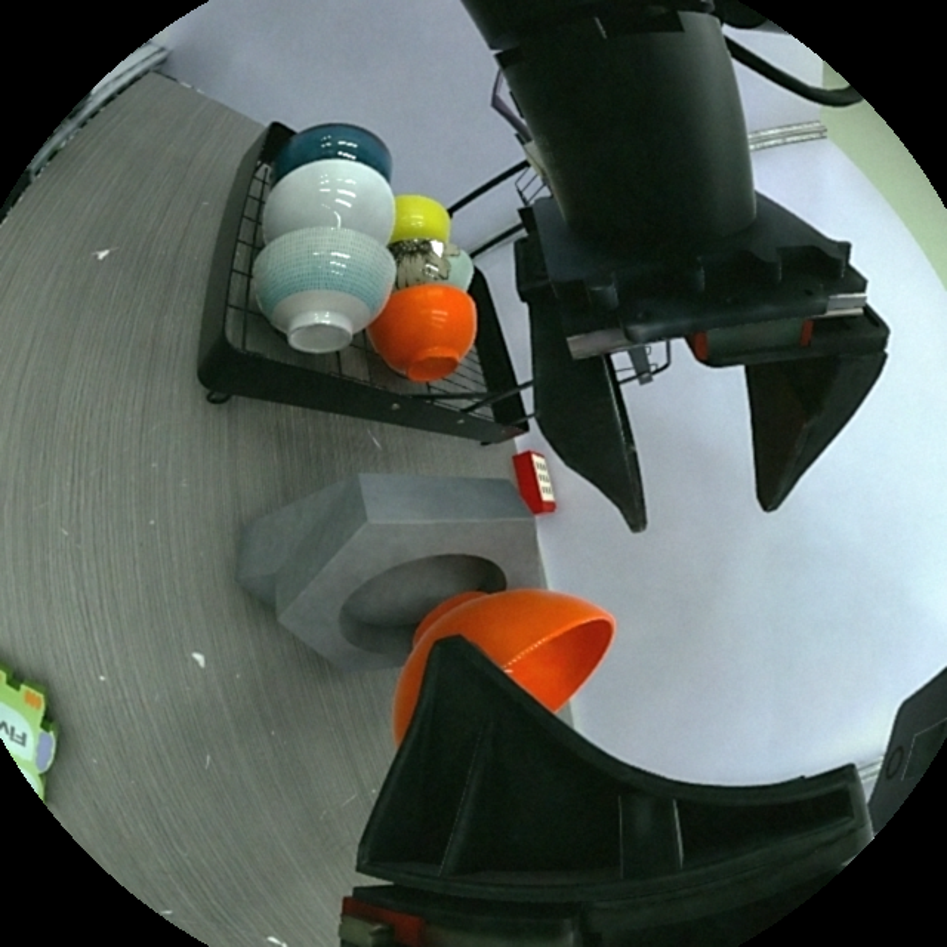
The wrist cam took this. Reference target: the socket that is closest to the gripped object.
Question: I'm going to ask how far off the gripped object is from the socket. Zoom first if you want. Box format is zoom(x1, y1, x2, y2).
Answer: zoom(270, 390, 590, 710)
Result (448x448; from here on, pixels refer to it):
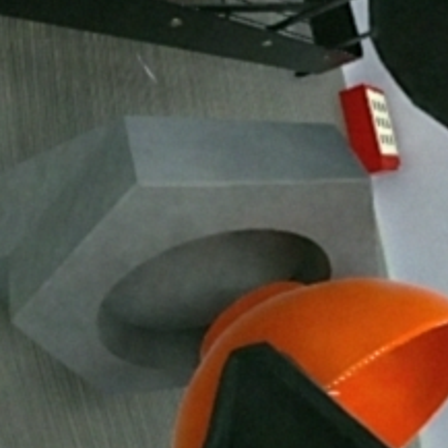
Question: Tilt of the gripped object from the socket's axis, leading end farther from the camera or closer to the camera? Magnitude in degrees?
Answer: farther, 5.0°
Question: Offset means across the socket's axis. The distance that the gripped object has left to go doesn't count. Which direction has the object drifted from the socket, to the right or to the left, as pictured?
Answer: It has drifted to the right.
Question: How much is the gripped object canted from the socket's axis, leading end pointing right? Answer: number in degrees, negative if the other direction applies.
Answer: -13.0
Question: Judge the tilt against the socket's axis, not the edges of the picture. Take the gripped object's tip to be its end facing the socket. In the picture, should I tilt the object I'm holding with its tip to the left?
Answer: No
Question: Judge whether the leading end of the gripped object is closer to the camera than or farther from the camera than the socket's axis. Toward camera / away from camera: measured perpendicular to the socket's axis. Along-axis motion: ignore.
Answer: farther
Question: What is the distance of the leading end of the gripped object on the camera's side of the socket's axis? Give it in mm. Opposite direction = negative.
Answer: -12.3
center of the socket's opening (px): [218, 311]
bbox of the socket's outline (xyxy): [95, 229, 331, 370]
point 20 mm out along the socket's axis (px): [235, 359]
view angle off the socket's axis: 59.6°
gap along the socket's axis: 6.2 mm
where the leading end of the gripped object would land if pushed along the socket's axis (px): [253, 316]
